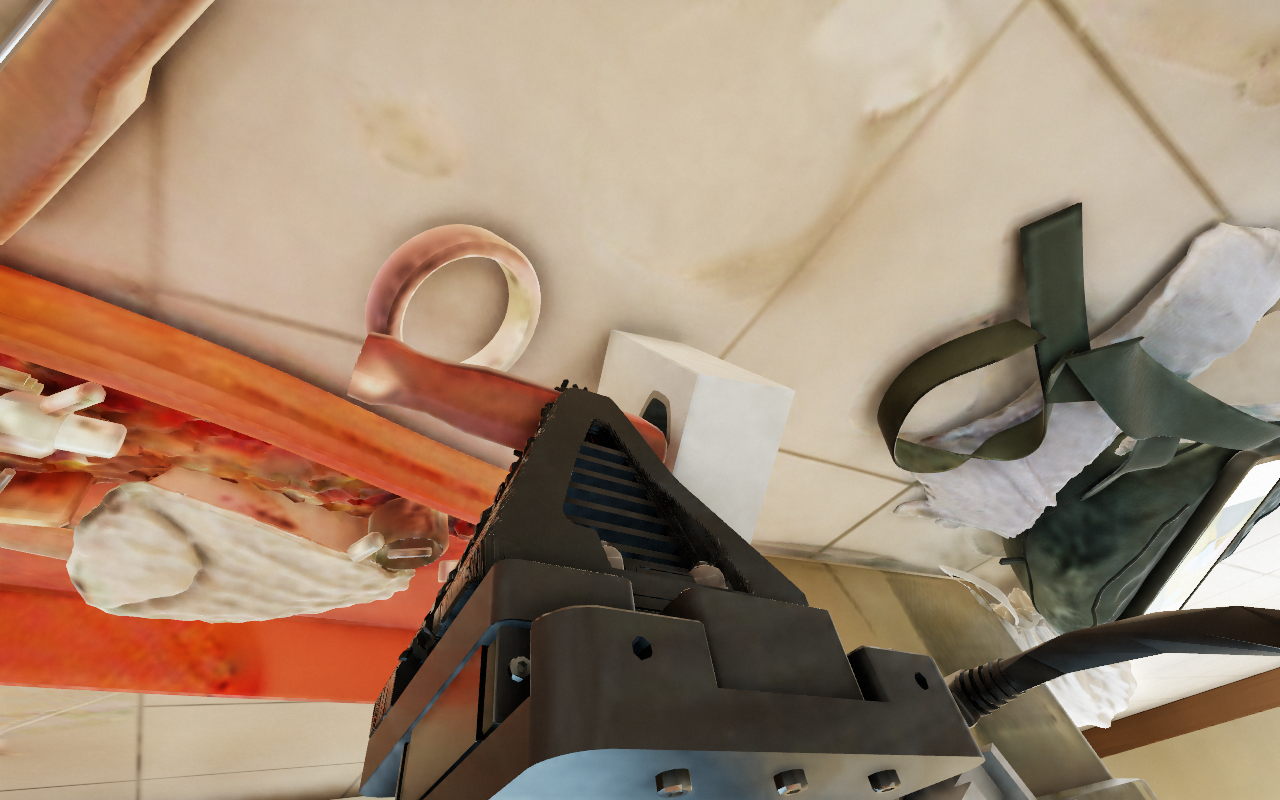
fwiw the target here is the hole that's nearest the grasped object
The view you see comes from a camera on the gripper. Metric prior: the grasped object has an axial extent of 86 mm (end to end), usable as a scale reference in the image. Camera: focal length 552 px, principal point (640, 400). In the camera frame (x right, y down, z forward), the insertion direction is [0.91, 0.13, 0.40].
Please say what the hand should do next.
Tilt the grasped object's back end 10.2 deg down in the image, pivoting on its leading end. Move the grasped object 7.9 mm up in the image and 9.7 mm away from the camera. Then guide it straight in.
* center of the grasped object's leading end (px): (659, 456)
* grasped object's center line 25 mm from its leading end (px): (584, 433)
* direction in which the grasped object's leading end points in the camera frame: [0.87, 0.31, 0.39]
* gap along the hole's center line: 1.3 mm
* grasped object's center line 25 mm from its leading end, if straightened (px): (580, 448)
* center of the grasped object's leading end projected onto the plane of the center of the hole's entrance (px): (663, 456)
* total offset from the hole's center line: 12.5 mm
